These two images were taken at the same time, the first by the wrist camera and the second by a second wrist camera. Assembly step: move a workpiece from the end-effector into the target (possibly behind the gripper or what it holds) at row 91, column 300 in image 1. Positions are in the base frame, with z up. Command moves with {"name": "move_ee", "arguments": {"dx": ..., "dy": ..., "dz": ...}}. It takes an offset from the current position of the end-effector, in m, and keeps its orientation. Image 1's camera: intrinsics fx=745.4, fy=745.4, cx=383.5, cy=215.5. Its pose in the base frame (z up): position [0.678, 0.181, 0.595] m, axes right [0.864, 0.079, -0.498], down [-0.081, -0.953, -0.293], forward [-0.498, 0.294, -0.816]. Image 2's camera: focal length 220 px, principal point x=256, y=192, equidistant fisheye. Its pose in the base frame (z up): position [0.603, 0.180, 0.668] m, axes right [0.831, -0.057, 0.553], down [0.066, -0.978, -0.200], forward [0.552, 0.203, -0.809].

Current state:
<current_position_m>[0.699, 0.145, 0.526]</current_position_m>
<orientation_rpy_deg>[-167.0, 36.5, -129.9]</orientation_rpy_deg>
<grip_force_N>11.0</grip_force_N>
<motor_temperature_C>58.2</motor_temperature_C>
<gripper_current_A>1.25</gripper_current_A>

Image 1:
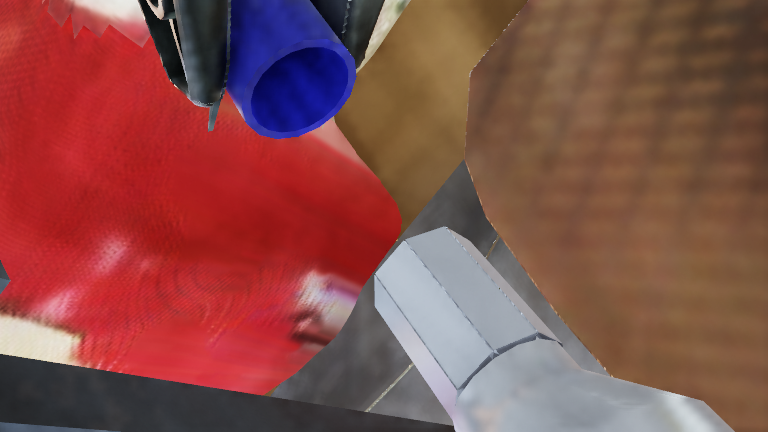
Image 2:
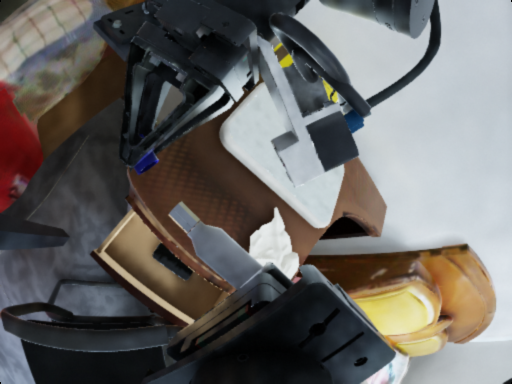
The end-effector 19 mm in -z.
{"name": "move_ee", "arguments": {"dx": 0.000, "dy": 0.000, "dz": -0.019}}
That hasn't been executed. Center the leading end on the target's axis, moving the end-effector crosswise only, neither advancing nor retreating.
{"name": "move_ee", "arguments": {"dx": 0.000, "dy": 0.000, "dz": 0.000}}
